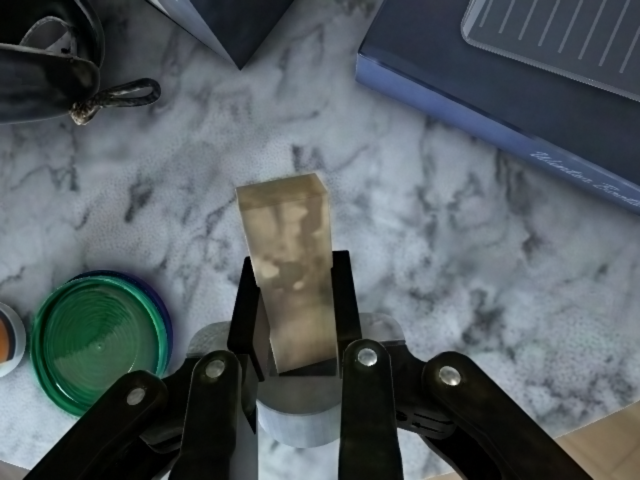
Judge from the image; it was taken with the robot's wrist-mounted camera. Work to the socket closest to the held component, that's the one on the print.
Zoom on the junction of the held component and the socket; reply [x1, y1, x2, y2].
[110, 150, 430, 470]
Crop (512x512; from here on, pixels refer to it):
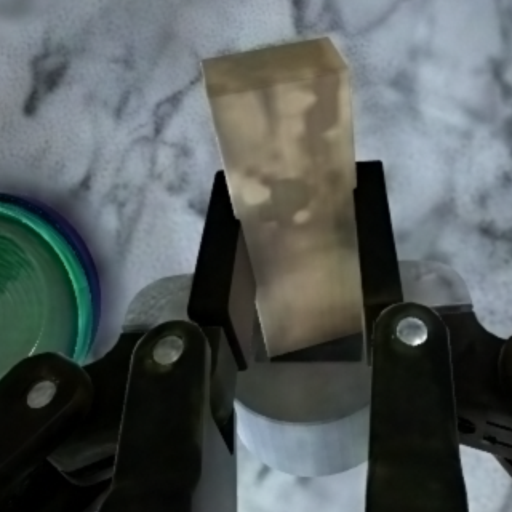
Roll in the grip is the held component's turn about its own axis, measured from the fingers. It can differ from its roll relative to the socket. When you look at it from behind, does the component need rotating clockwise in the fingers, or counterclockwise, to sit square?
clockwise
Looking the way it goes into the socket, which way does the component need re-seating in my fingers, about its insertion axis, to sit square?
Clockwise
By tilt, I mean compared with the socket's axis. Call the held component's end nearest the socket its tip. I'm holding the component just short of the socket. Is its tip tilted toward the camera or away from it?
Away from the camera.
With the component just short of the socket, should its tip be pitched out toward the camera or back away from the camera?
Out toward the camera
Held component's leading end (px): (311, 321)
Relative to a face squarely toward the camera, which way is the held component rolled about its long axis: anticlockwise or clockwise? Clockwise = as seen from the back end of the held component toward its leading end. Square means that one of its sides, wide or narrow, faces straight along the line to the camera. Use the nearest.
Anticlockwise
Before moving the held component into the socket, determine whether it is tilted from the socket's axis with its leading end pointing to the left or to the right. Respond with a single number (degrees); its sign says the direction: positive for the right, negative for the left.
-0.6
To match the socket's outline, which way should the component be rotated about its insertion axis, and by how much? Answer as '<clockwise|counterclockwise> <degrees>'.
clockwise 18.9
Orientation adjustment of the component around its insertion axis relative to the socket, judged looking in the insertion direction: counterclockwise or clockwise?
clockwise
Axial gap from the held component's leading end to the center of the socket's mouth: 1.8 mm
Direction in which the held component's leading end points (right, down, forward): [0.07, 0.81, 0.59]
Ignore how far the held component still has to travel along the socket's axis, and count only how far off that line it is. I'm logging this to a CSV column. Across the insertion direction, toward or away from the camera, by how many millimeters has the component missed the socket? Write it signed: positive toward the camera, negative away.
-2.9
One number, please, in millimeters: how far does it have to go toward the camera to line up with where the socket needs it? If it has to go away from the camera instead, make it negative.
+2.9 mm
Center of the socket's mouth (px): (310, 335)
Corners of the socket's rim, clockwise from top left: (265, 311), (363, 310), (361, 361), (253, 362)
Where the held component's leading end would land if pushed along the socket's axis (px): (312, 326)
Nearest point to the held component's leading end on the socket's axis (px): (310, 330)
